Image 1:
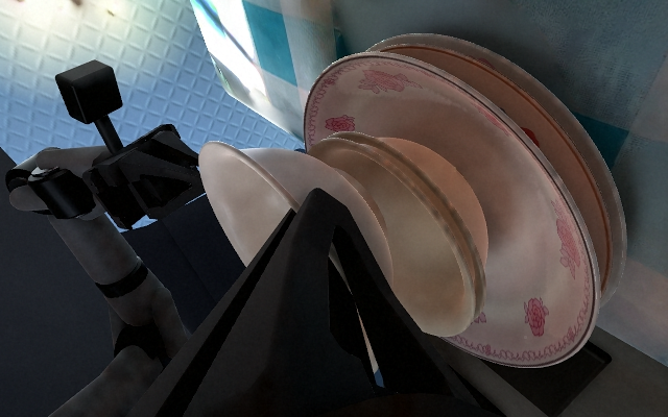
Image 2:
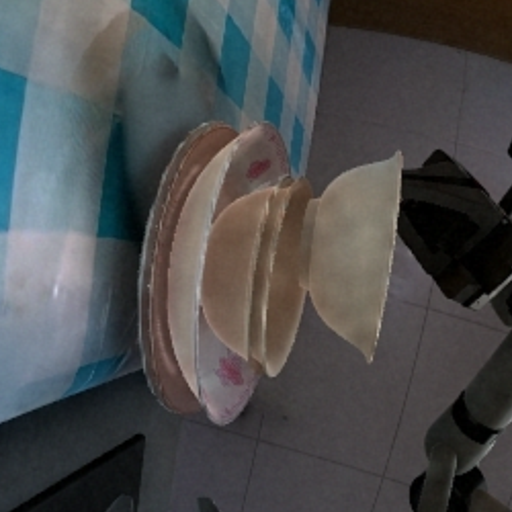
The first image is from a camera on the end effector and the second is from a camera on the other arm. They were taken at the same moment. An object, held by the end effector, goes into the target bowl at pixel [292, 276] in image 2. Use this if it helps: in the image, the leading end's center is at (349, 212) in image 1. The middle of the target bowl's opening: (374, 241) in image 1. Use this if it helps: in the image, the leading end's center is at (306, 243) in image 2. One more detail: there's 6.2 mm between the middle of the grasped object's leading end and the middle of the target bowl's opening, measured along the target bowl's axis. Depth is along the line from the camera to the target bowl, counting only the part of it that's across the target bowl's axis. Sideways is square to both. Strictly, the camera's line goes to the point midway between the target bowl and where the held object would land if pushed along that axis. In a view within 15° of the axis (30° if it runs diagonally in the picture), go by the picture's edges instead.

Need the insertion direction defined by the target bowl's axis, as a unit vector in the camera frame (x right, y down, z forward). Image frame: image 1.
[0.76, -0.53, 0.39]
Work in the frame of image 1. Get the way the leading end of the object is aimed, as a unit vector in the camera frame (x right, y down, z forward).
[0.73, -0.52, 0.44]
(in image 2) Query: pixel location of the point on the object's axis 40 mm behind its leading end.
(381, 256)
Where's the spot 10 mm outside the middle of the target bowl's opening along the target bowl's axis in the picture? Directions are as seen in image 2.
(309, 280)
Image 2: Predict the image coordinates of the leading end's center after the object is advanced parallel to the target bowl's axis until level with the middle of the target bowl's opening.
(295, 241)
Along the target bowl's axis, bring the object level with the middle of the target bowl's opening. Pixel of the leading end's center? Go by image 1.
(359, 205)
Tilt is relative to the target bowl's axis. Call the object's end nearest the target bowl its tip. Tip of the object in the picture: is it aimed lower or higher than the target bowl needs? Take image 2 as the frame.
lower
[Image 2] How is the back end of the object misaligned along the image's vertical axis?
Tilted up
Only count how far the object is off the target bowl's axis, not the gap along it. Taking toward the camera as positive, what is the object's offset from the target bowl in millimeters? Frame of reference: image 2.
9 mm
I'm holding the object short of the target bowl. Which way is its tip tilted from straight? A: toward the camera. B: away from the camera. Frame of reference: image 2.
A
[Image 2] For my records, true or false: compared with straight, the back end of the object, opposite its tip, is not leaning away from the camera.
False
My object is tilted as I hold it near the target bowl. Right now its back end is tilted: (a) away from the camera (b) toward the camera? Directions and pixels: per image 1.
b
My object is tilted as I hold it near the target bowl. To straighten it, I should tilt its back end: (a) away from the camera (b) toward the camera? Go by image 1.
a
